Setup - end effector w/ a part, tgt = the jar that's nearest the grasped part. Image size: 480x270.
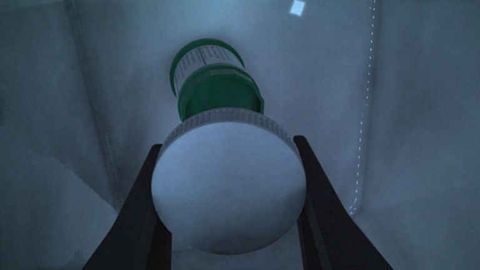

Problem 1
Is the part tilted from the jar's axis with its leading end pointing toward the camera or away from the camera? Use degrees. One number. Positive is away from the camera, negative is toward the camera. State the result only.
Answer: 6.6
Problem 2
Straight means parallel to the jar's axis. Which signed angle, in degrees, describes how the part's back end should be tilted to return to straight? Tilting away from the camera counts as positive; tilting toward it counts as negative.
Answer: +6.6°
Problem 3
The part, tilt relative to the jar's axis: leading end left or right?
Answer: right
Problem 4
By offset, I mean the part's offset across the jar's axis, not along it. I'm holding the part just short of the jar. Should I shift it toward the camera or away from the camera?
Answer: I should shift it away from the camera.
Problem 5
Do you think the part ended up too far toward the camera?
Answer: Yes
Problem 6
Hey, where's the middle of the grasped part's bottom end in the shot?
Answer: x=229, y=176
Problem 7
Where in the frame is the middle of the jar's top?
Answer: x=223, y=113
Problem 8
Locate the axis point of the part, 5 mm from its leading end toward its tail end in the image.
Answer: x=229, y=185
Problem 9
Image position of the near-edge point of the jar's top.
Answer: x=209, y=75
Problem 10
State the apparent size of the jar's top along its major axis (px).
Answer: 85 px
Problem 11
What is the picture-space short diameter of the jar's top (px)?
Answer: 75 px
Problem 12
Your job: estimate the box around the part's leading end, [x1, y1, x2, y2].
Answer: [155, 108, 302, 236]
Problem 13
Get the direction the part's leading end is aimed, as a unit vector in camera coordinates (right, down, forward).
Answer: [-0.02, -0.40, 0.92]
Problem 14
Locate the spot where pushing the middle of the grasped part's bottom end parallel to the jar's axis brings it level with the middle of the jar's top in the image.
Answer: x=202, y=99
